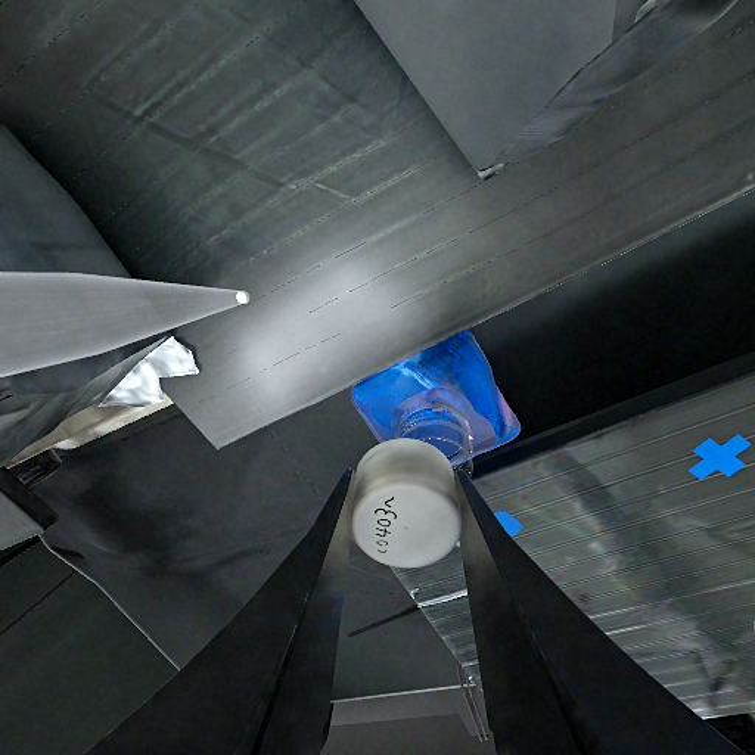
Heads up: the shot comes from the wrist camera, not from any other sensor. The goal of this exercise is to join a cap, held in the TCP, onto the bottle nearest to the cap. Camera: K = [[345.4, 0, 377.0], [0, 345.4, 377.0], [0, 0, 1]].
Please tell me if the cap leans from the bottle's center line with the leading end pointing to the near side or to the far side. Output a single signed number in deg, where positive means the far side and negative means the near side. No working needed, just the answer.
2

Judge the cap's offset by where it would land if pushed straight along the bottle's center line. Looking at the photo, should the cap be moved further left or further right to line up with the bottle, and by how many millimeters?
Further right, 11.8 mm

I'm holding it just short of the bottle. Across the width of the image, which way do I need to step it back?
To the right.

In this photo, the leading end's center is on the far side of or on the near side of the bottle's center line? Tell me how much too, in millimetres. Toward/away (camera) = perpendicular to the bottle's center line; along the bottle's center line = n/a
far side, 0.3 mm

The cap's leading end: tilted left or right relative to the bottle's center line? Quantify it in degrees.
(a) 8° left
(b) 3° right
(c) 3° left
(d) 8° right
c

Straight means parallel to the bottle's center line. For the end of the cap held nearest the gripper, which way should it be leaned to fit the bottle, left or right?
left

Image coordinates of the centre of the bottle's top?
(432, 470)

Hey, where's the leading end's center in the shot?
(404, 481)

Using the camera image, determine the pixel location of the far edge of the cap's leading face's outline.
(405, 520)

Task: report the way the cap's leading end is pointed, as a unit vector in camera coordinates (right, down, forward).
[0.05, -0.35, 0.94]

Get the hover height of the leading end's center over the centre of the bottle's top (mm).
6.9 mm

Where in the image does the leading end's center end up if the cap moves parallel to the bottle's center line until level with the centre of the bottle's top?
(405, 470)

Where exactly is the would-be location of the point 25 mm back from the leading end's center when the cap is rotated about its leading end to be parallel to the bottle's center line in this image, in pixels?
(401, 528)
